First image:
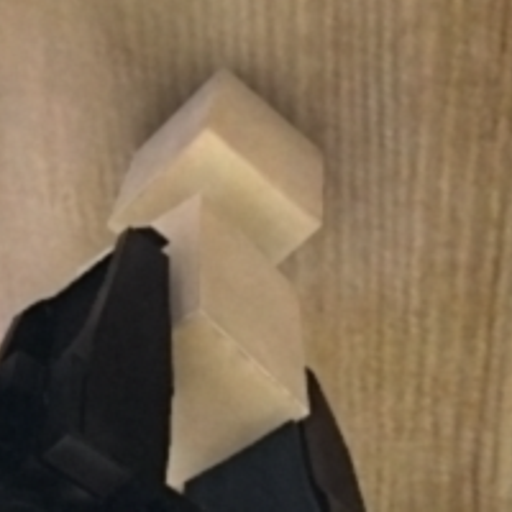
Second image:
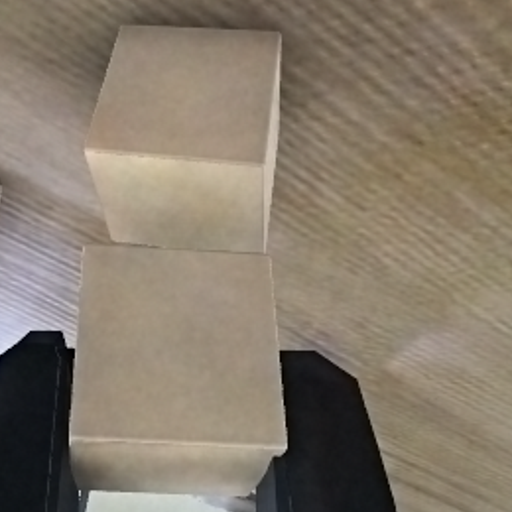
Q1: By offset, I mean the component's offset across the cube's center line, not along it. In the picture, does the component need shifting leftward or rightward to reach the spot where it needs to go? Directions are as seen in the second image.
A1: It needs shifting leftward.

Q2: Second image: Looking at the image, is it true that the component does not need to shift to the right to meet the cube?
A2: Yes

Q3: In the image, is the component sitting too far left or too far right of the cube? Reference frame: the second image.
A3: Right

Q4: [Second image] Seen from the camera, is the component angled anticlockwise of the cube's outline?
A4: No

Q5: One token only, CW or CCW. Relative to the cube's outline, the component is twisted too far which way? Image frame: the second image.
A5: CW

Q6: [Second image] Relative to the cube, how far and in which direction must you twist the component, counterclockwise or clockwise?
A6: Twist it 11° counterclockwise.

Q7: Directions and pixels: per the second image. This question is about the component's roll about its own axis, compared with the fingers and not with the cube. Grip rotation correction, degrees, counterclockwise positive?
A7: +5°

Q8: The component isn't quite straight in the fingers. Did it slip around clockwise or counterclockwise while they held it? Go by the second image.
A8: It slipped around clockwise, 5 degrees.

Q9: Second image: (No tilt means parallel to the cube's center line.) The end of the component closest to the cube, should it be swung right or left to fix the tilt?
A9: It should be swung right.

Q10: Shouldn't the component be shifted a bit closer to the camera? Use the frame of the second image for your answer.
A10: Yes

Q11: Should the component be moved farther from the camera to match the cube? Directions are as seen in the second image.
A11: No
